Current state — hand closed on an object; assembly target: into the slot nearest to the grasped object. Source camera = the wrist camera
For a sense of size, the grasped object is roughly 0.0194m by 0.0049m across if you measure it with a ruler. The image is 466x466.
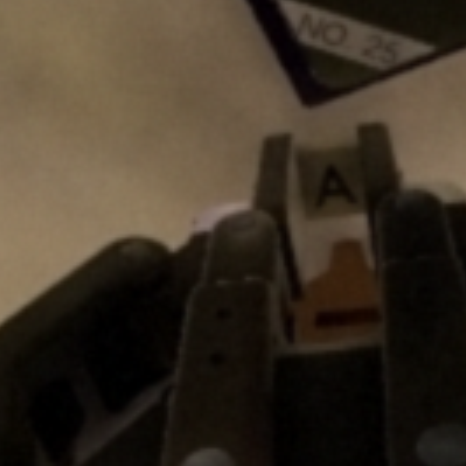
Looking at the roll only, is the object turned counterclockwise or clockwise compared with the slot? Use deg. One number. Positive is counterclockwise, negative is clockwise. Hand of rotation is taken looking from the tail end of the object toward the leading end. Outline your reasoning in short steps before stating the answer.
Across its leading end, its midline runs from (298, 218) to (377, 208)
Matched to the slot, that would run from (298, 218) to (377, 209)
So it's rolled about 1° counterclockwise
So: 1
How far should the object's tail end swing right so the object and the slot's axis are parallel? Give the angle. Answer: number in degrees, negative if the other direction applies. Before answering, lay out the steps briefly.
Leading end at (337, 213)
10 mm back along its center line: (332, 178)
If it were straight, that would be at (333, 181)
The difference has a component of 0.5 px left
At about 4.25 px/mm, that's 0.5 / 4.25 = 0.1 mm
Its tail end leans asin(0.1 / 10) = 1° that way, so its leading end points right
So: 1
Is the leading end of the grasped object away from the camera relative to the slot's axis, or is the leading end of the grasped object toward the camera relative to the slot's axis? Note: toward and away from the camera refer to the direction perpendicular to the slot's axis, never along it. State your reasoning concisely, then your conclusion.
Leading end at (337, 213), slot at (351, 317)
Gap along the axis ≈ 33.7 mm
Pushed straight in, it lands at (350, 305)
Its miss has a component of 12.0 px away from the camera
Scale that way ≈ 2.74 px/mm
Offset = 12.0 / 2.74 = 4.4 mm
So: Away
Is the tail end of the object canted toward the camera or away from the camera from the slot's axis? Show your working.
If it were straight, the object would be seen about 49° from end-on
It's seen about 57° from end-on
Its tail end leans 57 - 49 = 8° away from the camera, so its leading end points toward the camera
So: Away
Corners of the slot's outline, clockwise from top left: (313, 312), (387, 305), (389, 321), (314, 328)
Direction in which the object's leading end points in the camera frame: [0.15, 0.88, 0.45]
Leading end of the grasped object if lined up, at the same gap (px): (339, 225)
